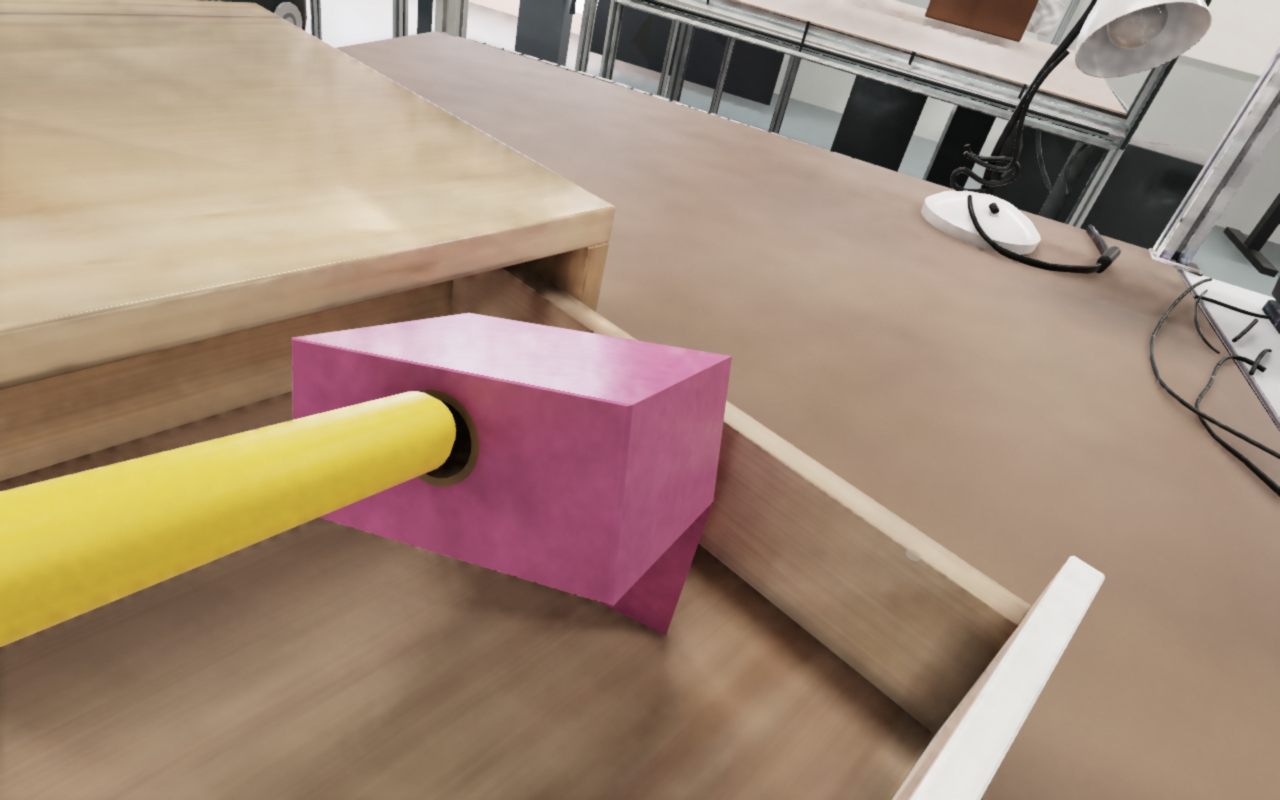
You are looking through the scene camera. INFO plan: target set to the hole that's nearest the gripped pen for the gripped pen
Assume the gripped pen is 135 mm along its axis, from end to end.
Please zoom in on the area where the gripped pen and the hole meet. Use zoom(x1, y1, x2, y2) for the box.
zoom(240, 280, 600, 640)
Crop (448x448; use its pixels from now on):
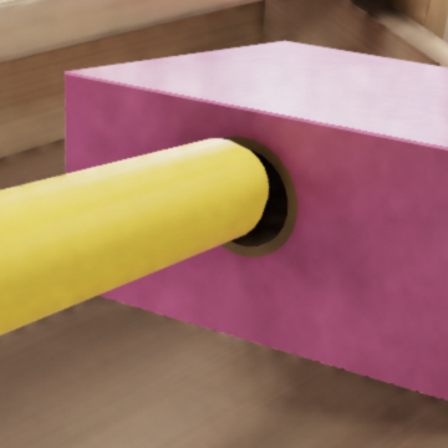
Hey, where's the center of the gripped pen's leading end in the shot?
[235, 183]
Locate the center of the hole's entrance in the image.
[244, 197]
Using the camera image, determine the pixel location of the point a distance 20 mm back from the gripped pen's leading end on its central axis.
[136, 216]
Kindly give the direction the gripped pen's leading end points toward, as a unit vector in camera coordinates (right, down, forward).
[0.37, -0.17, 0.91]
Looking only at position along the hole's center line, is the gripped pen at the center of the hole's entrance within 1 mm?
no
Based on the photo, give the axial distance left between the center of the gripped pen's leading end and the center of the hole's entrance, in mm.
3.9 mm
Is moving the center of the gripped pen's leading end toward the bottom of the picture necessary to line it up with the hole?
yes
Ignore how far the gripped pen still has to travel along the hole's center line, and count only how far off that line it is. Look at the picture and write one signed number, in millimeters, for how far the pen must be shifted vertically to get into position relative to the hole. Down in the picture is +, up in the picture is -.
+2.4 mm
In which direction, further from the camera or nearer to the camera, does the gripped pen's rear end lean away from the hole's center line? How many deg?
nearer, 1 degree
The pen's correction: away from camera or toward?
Away from the camera.
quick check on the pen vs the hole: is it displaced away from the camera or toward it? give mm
toward the camera, 2.7 mm
